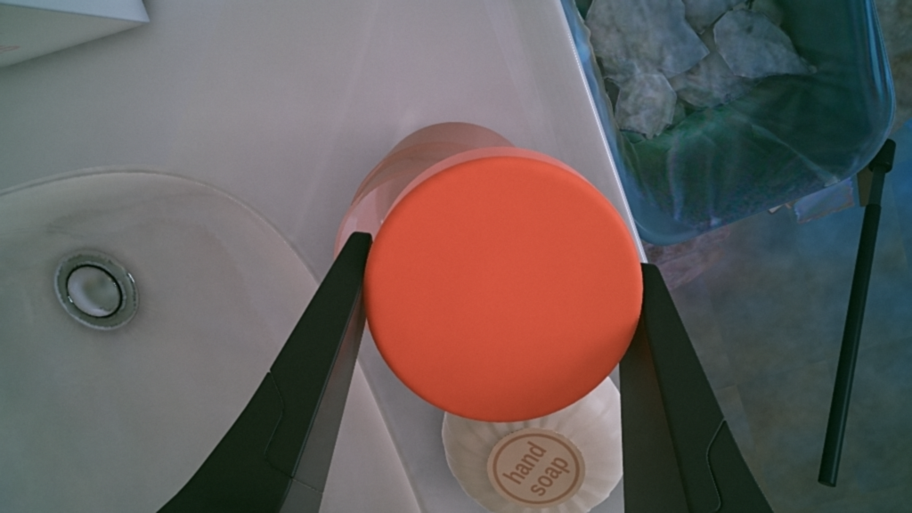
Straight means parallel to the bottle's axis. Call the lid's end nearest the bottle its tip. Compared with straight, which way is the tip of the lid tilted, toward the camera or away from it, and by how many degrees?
Away from the camera, 7°

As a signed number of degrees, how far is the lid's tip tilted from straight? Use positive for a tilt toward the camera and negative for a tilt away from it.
-7°

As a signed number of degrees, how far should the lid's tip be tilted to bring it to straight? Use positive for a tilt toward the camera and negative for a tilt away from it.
+7°

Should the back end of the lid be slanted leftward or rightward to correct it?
It should be slanted leftward.

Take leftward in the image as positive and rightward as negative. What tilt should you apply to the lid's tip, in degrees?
-3°

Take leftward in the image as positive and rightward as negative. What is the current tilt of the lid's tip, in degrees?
3°

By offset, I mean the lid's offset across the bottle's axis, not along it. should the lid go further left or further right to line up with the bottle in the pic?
further left

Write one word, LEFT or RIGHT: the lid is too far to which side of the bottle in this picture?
RIGHT

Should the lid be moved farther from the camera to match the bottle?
Yes

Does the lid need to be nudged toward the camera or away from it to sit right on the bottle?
Away from it
